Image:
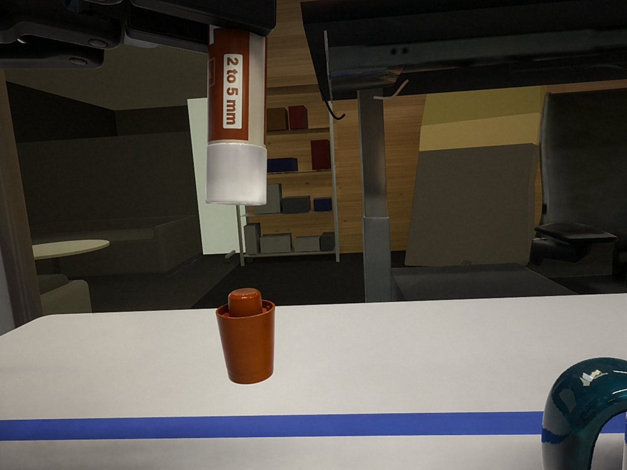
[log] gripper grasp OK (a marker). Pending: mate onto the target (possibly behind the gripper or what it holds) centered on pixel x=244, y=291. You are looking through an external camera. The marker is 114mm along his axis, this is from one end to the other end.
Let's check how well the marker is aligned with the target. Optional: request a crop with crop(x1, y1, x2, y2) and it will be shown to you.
crop(80, 50, 380, 350)
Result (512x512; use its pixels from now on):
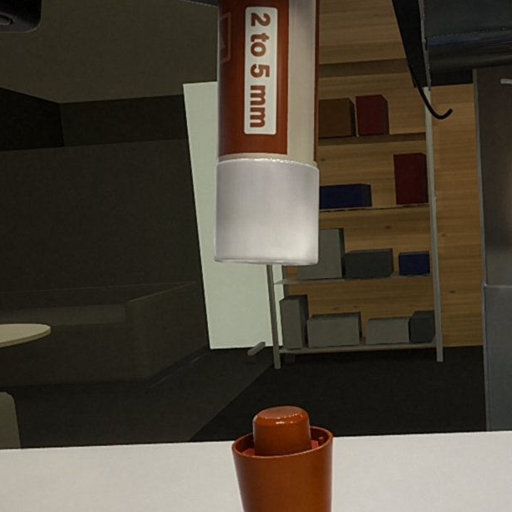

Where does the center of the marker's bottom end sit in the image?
[266, 262]

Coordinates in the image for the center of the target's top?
[280, 412]

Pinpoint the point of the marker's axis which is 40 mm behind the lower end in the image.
[269, 33]

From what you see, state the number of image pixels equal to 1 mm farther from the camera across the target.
1.4

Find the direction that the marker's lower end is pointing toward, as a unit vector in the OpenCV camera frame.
[-0.02, 1.00, 0.03]

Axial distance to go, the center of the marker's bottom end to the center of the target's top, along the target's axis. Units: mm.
28.2 mm

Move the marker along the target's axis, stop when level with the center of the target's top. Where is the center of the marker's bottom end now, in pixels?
[279, 418]

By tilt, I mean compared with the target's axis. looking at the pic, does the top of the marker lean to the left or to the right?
right

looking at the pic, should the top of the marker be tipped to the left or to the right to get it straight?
left

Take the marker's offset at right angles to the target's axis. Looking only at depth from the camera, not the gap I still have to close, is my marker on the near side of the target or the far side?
It's on the near side.

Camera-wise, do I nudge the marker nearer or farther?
farther

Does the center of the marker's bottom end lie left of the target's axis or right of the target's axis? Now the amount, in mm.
Left, 0.2 mm

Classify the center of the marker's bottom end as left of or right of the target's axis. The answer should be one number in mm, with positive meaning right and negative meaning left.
-0.2

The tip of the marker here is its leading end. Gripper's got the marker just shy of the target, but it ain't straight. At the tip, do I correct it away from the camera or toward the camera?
Away

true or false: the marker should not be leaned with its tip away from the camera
false
